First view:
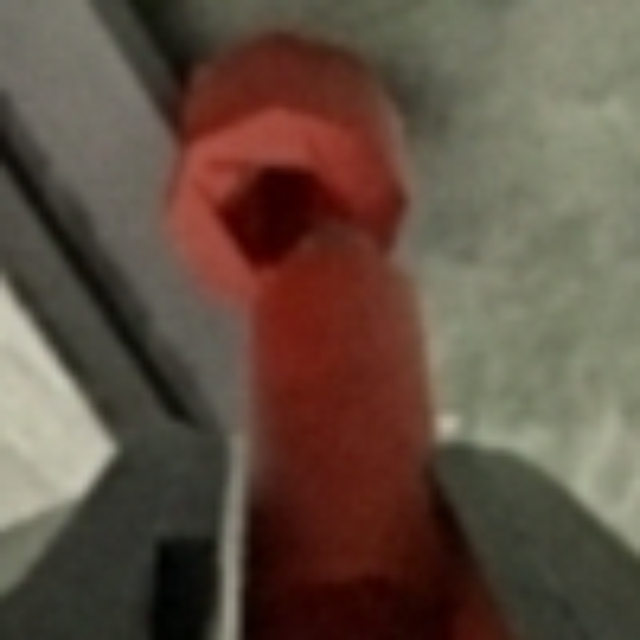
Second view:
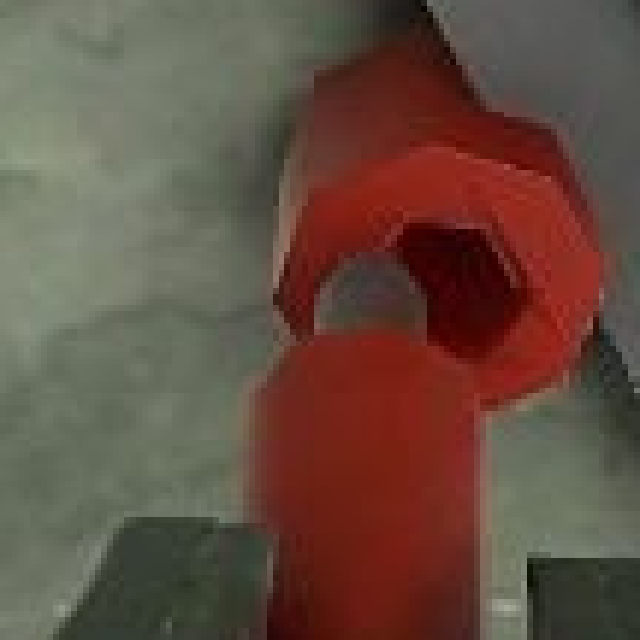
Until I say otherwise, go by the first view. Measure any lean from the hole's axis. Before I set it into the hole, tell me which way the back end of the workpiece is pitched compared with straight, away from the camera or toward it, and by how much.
Toward the camera by 4°
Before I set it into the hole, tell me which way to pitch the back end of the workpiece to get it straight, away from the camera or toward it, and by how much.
Away from the camera by 4°
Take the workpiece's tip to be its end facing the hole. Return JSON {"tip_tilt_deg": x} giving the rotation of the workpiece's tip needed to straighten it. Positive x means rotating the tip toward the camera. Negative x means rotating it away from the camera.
{"tip_tilt_deg": 4}
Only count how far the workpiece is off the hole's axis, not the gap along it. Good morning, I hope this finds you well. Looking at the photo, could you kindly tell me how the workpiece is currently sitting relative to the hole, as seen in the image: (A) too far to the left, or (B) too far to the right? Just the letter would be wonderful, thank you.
B
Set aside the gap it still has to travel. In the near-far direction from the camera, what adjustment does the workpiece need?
Move it nearer the camera.
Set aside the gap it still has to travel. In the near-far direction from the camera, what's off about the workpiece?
It's too far from the camera.
